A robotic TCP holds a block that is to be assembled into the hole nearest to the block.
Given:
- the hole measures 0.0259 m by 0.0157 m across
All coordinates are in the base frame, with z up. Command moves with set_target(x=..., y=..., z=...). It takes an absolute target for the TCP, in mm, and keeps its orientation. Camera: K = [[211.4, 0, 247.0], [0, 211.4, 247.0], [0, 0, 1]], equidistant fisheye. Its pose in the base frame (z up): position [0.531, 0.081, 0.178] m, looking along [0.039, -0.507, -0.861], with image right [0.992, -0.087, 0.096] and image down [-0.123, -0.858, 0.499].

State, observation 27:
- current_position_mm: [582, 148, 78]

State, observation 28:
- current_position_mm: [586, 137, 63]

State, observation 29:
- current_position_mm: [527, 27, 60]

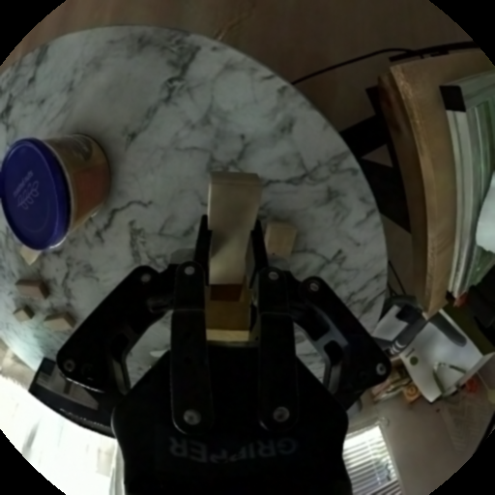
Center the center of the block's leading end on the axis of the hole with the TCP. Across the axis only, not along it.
set_target(x=530, y=25, z=64)

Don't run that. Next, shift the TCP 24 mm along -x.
set_target(x=503, y=27, z=60)
